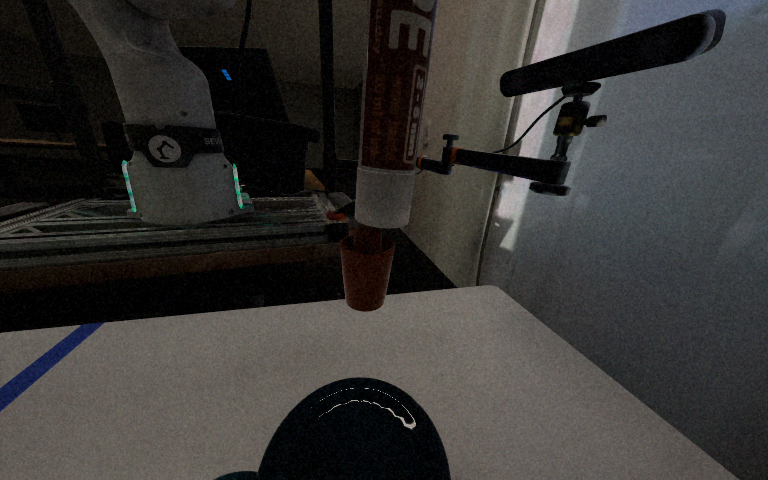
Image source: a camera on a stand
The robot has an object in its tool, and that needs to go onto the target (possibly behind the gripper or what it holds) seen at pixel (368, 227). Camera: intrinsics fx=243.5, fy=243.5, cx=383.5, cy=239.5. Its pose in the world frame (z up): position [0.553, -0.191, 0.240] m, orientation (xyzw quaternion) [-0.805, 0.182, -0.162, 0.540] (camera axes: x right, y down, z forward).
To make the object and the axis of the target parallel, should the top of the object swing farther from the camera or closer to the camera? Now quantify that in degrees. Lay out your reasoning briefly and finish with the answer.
Lower end at (381, 219)
50 mm back along its center line: (399, 33)
If it were straight, that would be at (393, 33)
The difference has a component of 1.0 px closer to the camera
At about 1.67 px/mm, that's 1.0 / 1.67 = 0.6 mm
Its top leans asin(0.6 / 50) = 1° that way, so its lower end points farther from the camera
=> 1 degree farther
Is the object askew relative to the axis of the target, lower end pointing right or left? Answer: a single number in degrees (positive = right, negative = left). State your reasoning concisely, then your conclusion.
Lower end at (381, 219)
50 mm back along its center line: (399, 33)
If it were straight, that would be at (393, 33)
The difference has a component of 6.2 px right
At about 3.89 px/mm, that's 6.2 / 3.89 = 1.6 mm
Its top leans asin(1.6 / 50) = 2° that way, so its lower end points left
=> -2
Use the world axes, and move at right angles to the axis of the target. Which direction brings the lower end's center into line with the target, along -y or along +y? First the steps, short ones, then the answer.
Move right ≈ -4.2 mm, along [0.89, -0.45, 0.00]
Move farther from the camera ≈ -0.7 mm, along [0.45, 0.89, 0.00]
y: -4.2 × -0.45 + -0.7 × 0.89 = 1.3 mm
=> +y
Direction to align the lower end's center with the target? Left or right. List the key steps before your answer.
Lower end at (381, 219), target at (368, 227)
Gap along the axis ≈ 2.7 mm
Pushed straight on, it lands at (381, 227)
Its miss has a component of 12.7 px right
Scale that way ≈ 2.99 px/mm
Offset = 12.7 / 2.99 = 4.2 mm
=> Left
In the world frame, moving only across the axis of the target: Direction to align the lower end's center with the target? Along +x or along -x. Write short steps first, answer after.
Move right ≈ -4.2 mm, along [0.89, -0.45, 0.00]
Move farther from the camera ≈ -0.7 mm, along [0.45, 0.89, 0.00]
x: -4.2 × 0.89 + -0.7 × 0.45 = -4.1 mm
=> -x
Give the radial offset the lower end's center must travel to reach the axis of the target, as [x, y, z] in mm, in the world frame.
[-4.1, 1.3, 0.0]
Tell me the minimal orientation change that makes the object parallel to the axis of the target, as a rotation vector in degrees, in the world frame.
[-1, -1, 0]
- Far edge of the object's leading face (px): (381, 212)
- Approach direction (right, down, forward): [-0.06, 0.93, 0.36]
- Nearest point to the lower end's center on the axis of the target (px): (368, 219)
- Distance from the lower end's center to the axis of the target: 4.3 mm
